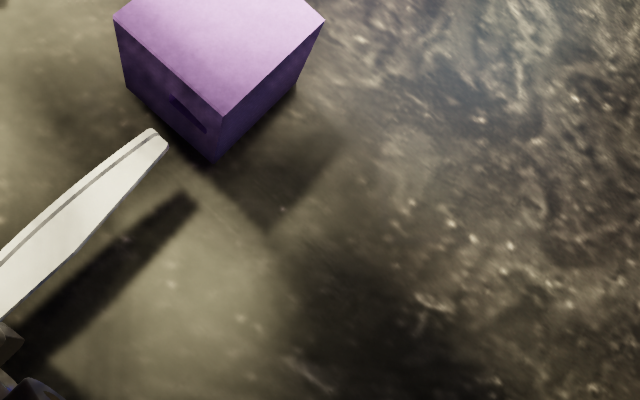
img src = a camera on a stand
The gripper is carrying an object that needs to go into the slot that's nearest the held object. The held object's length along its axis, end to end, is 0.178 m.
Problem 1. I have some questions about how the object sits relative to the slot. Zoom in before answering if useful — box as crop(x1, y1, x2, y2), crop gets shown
crop(20, 30, 250, 260)
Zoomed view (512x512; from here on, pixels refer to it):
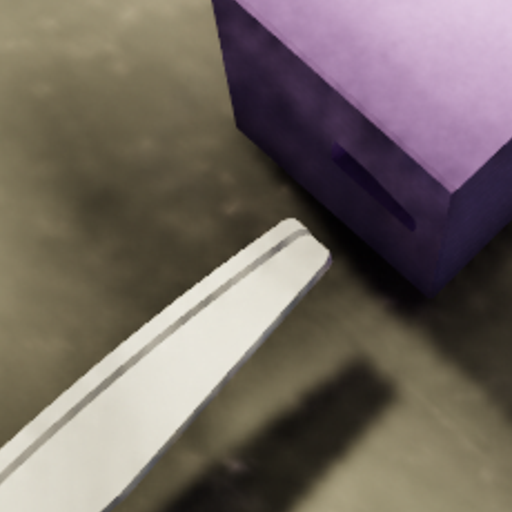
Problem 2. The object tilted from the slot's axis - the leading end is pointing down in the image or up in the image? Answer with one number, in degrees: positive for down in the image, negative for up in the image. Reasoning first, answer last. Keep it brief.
Leading end at [312, 237]
30 mm back along its center line: [111, 423]
If it were straight, that would be at [110, 422]
The difference has a component of 1.6 px down in the image
At about 9.7 px/mm, that's 1.6 / 9.7 = 0.2 mm
Its tail end leans asin(0.2 / 30) = 0° that way
Answer: 0
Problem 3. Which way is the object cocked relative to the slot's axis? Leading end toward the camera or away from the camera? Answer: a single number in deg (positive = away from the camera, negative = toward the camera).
-4
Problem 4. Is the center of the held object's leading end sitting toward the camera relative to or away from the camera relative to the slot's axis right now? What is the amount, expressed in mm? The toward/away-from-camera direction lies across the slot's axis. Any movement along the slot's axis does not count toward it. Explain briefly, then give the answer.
Leading end at [312, 237], slot at [373, 187]
Gap along the axis ≈ 9.5 mm
Pushed straight in, it lands at [370, 184]
Its miss has a component of 1.2 px away from the camera
Scale that way ≈ 2.56 px/mm
Offset = 1.2 / 2.56 = 0.5 mm
Answer: away, 0.5 mm
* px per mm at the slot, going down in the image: 8.8
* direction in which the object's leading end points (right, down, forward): [0.64, -0.71, 0.29]
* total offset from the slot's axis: 0.7 mm
